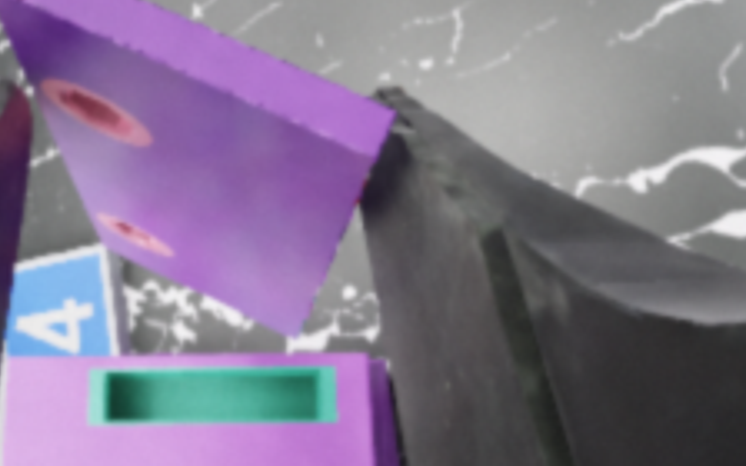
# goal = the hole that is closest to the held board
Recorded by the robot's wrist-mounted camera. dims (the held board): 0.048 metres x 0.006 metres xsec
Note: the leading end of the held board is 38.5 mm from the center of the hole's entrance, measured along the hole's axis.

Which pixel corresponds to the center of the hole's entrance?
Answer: (212, 395)

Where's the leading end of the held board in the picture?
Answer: (204, 280)

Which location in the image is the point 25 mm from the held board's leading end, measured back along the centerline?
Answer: (201, 255)

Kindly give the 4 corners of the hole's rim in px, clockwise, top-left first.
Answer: (104, 372), (319, 369), (322, 419), (103, 421)

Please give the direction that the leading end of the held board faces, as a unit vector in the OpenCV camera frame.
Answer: [0.01, 0.36, 0.93]

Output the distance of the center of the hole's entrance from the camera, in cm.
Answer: 27.7 cm

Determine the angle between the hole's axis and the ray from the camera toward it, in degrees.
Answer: 5.3

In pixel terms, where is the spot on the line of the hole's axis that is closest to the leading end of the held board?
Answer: (211, 378)

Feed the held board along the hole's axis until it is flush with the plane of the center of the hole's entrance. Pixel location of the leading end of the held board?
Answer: (206, 310)

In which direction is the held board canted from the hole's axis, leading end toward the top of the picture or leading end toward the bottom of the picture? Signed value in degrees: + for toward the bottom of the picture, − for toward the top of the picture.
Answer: 0.2

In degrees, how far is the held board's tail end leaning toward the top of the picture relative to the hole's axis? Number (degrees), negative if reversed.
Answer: 0.2

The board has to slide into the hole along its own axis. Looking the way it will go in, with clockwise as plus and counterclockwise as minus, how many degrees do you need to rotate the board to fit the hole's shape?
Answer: -26.6°

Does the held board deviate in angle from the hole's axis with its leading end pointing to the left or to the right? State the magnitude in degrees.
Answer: 0.2° right

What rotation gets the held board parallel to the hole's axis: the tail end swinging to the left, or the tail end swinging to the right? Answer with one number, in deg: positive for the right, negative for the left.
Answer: 0.2

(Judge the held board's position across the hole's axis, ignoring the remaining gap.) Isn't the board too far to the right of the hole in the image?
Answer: No

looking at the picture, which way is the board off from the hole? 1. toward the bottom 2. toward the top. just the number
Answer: 2

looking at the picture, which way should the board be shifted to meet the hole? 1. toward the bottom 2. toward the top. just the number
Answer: 1

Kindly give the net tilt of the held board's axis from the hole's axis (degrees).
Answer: 0.2
